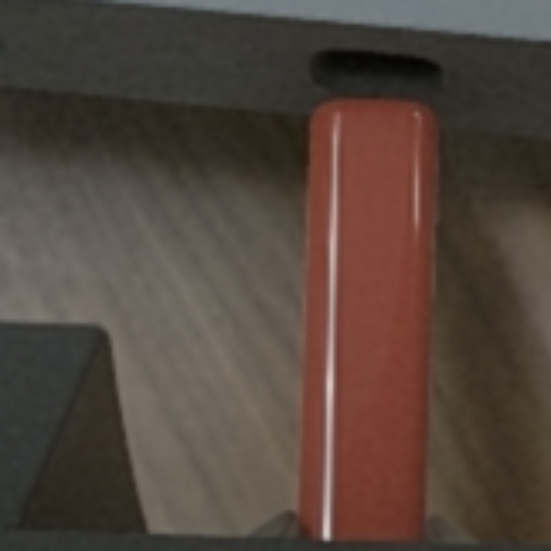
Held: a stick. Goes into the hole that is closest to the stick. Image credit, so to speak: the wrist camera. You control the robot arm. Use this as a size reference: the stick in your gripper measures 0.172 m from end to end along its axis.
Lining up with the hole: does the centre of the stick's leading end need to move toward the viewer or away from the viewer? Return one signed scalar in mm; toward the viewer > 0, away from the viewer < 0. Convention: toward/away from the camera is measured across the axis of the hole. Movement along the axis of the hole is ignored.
4.1
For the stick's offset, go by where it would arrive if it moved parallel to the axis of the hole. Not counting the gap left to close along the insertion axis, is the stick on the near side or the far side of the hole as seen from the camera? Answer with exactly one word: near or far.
far
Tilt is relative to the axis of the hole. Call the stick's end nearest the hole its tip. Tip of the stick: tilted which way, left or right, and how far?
5° to the left
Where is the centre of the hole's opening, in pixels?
(376, 74)
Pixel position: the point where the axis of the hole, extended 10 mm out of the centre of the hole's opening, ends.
(369, 132)
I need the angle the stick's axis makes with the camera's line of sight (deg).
64°
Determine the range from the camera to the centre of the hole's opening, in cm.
17.7 cm
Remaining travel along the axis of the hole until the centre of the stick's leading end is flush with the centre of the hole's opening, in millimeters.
3.8 mm
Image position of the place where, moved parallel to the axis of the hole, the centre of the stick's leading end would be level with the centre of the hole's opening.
(377, 87)
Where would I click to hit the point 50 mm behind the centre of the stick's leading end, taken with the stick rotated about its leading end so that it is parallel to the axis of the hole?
(333, 444)
